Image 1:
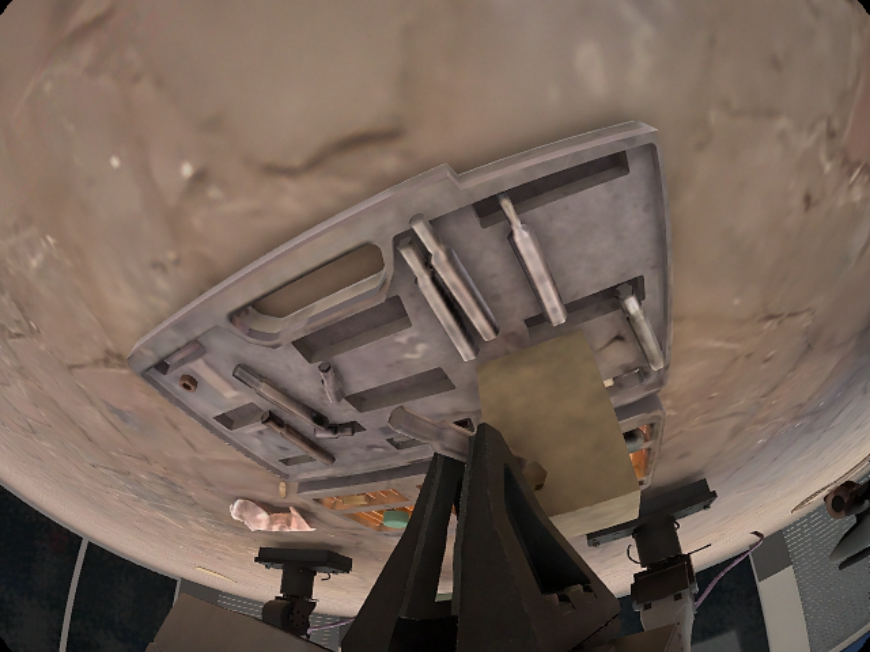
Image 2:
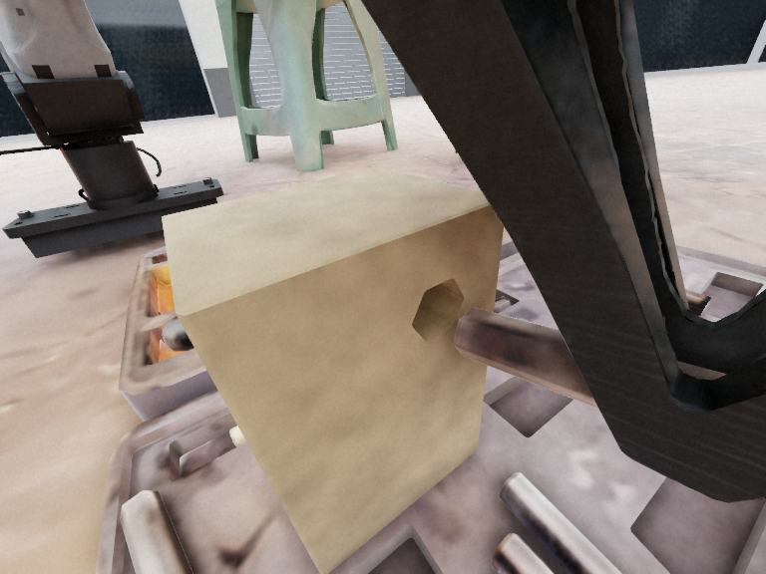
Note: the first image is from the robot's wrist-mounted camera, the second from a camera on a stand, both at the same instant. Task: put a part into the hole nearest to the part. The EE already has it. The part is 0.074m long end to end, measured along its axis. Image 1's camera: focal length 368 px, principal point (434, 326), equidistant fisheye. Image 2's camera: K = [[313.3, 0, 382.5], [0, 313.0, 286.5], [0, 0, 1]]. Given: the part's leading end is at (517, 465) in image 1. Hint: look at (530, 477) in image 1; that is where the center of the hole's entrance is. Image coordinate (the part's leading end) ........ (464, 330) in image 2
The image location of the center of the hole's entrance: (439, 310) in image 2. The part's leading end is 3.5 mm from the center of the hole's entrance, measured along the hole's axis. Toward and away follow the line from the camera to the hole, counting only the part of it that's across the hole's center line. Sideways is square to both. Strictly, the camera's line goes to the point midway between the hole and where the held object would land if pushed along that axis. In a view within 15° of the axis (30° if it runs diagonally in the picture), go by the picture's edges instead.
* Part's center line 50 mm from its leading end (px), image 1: (446, 438)
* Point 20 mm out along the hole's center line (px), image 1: (518, 460)
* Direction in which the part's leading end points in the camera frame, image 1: [0.64, 0.46, 0.62]
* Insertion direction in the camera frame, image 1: [0.45, 0.65, 0.62]
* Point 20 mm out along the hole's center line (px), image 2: (519, 364)
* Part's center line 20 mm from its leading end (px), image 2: (562, 362)
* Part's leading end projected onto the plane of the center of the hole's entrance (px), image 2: (453, 322)
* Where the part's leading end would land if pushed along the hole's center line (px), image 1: (519, 468)

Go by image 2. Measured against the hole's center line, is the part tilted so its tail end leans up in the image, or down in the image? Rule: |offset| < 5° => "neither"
Up

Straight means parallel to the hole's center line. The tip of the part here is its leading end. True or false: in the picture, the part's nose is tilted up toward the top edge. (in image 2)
False

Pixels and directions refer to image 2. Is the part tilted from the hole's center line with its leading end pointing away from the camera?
No

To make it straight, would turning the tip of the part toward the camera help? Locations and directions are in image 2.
No

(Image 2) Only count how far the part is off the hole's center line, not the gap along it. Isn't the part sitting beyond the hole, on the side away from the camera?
Yes
